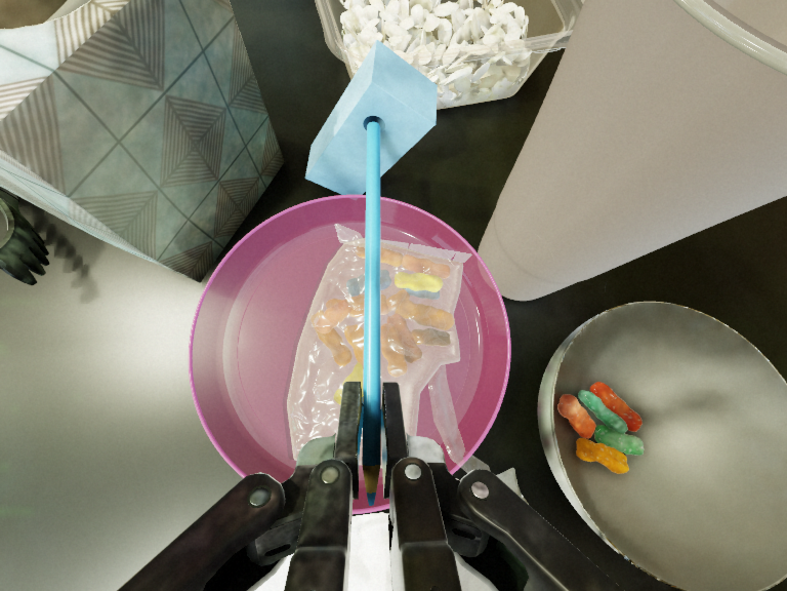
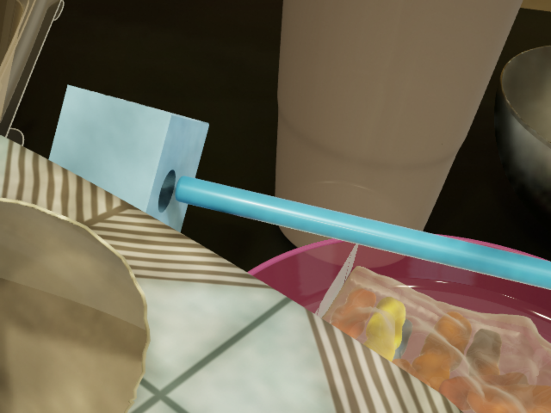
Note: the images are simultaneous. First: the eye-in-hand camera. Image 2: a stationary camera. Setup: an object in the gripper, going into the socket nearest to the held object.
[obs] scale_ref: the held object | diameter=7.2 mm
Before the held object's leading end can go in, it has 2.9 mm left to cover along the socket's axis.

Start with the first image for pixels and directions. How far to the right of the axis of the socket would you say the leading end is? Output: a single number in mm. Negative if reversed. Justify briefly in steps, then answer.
Leading end at (373, 126), socket at (374, 125)
Gap along the axis ≈ 2.9 mm
Pushed straight in, it lands at (374, 121)
Its miss has a component of 0.5 px to the left
Scale that way ≈ 1.86 px/mm
Offset = 0.5 / 1.86 = 0.3 mm
=> -0.3
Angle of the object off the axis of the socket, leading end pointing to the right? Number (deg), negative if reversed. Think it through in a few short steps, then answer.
Leading end at (373, 126)
50 mm back along its center line: (373, 207)
If it were straight, that would be at (364, 206)
The difference has a component of 9.1 px to the right
At about 2.06 px/mm, that's 9.1 / 2.06 = 4.4 mm
Its tail end leans asin(4.4 / 50) = 5° that way, so its leading end points to the left
=> -5
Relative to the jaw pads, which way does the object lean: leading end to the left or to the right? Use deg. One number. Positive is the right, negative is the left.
-1
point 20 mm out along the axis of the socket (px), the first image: (370, 154)
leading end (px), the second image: (177, 187)
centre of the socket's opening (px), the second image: (166, 191)
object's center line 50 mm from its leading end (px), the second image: (358, 230)
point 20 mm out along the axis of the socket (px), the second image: (236, 211)
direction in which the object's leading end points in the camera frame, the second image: [-0.97, -0.23, 0.08]
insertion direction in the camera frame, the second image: [-0.95, -0.27, 0.15]
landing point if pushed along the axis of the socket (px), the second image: (167, 184)
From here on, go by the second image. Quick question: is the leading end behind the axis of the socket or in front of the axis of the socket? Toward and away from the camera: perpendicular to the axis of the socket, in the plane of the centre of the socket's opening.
in front
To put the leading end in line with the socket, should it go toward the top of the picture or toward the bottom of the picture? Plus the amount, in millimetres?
down, 1.7 mm
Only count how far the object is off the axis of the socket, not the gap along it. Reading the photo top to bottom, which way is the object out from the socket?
Toward the top
